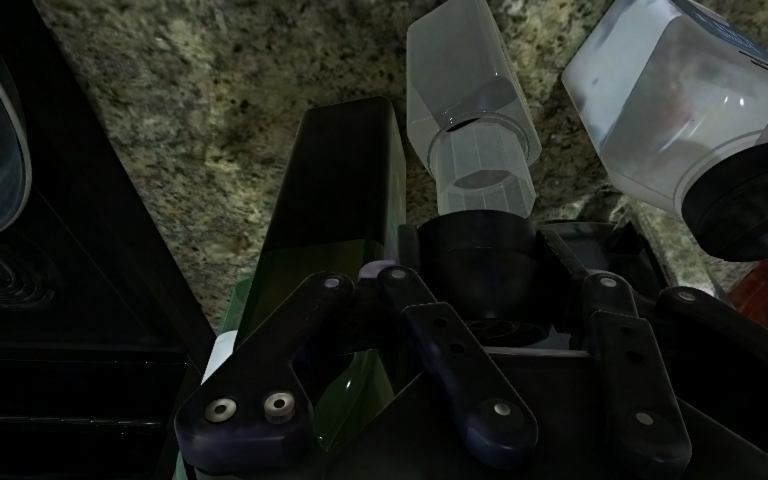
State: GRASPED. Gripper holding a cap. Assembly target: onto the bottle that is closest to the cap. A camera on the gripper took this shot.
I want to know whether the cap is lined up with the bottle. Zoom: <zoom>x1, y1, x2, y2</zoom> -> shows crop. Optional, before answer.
<zoom>310, 90, 610, 390</zoom>
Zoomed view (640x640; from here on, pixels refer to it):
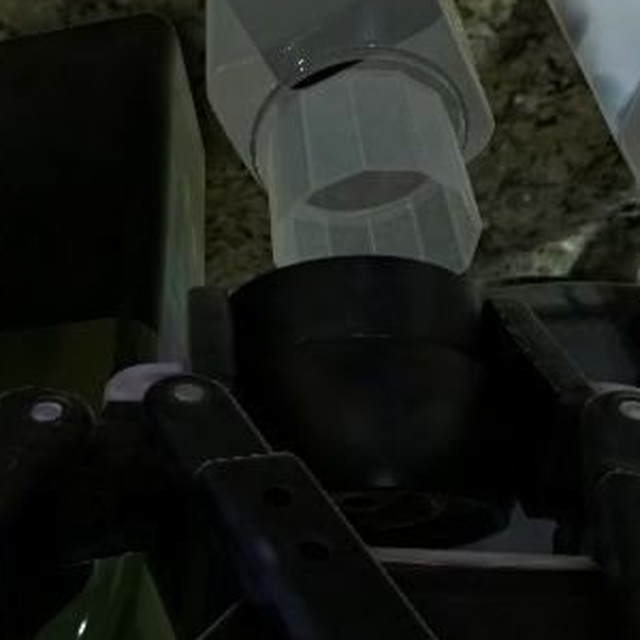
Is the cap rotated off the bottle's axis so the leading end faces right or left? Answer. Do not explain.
right
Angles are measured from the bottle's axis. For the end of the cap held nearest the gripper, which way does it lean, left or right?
left
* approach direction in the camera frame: [0.03, -0.74, 0.68]
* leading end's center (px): [345, 317]
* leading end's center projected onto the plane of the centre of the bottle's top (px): [334, 236]
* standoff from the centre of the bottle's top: 0.0222 m
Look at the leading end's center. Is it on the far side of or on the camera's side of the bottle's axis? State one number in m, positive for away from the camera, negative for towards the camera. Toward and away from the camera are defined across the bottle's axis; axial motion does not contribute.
-0.0042
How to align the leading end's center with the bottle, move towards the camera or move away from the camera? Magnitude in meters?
away, 0.0042 m
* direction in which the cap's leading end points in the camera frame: [0.02, -0.90, 0.44]
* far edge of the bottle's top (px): [385, 312]
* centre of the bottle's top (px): [375, 244]
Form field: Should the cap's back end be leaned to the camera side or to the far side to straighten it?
The back end should be leaned 16° to the camera side.
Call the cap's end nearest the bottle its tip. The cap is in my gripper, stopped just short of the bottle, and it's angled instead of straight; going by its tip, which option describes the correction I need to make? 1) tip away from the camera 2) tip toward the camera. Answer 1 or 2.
1
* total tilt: 17°
